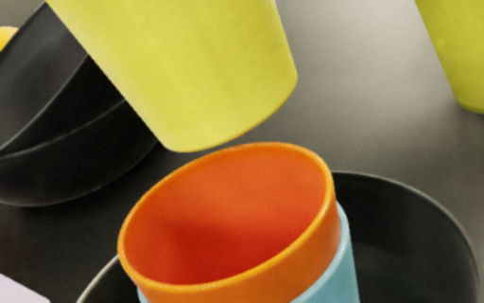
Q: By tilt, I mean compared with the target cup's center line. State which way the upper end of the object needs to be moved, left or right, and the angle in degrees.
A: Right, 6 degrees
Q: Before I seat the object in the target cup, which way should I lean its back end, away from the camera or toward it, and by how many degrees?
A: Toward the camera, by 6 degrees.
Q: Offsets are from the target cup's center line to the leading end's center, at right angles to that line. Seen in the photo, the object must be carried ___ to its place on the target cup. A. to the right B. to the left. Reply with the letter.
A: B
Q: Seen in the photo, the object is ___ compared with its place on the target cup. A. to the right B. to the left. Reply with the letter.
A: A
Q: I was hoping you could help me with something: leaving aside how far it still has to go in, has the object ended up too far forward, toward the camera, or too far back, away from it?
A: back
